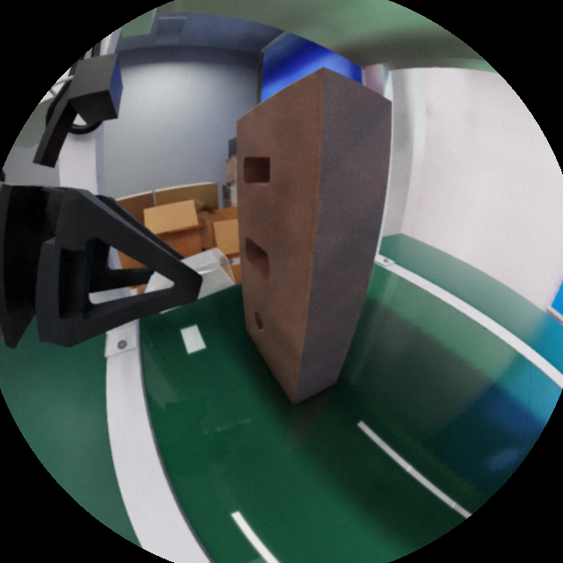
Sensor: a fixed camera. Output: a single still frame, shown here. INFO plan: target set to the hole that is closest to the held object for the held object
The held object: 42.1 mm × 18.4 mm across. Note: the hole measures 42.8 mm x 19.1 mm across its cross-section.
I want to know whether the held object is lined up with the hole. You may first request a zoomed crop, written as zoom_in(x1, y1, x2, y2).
zoom_in(100, 180, 310, 390)
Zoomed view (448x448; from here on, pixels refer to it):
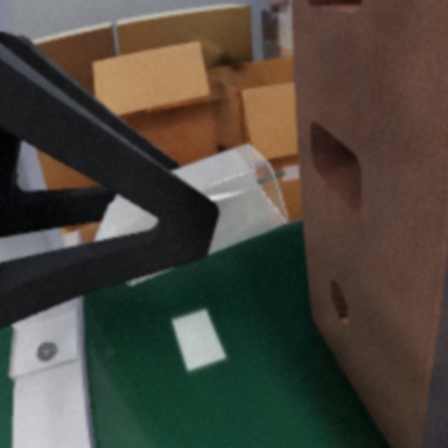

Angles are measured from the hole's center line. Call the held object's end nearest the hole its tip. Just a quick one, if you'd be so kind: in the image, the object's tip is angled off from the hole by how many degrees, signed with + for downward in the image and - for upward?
-8°

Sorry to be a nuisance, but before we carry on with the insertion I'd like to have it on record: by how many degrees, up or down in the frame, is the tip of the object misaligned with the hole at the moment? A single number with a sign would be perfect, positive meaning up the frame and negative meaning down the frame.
+8°

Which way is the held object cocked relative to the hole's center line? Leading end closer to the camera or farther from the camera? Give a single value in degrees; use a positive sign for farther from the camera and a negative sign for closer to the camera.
-3

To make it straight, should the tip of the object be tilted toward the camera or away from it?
The tip should be tilted 3° away from the camera.

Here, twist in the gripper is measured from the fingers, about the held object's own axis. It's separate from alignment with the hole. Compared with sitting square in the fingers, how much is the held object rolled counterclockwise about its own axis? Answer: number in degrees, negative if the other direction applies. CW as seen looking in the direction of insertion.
7

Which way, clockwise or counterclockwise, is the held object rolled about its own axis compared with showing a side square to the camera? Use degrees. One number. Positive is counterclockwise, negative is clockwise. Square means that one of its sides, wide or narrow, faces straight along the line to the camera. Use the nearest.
-16

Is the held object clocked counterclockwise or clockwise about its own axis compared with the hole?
Counterclockwise

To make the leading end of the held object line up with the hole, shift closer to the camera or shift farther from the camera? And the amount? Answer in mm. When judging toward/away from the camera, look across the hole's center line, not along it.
Farther, 0.2 mm
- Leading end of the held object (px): [284, 172]
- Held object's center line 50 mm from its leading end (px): [131, 230]
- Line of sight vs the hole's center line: 71°
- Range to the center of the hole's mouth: 14.1 cm
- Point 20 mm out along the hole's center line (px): [272, 174]
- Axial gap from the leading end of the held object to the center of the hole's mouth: 16.0 mm
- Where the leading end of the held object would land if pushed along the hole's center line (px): [333, 163]
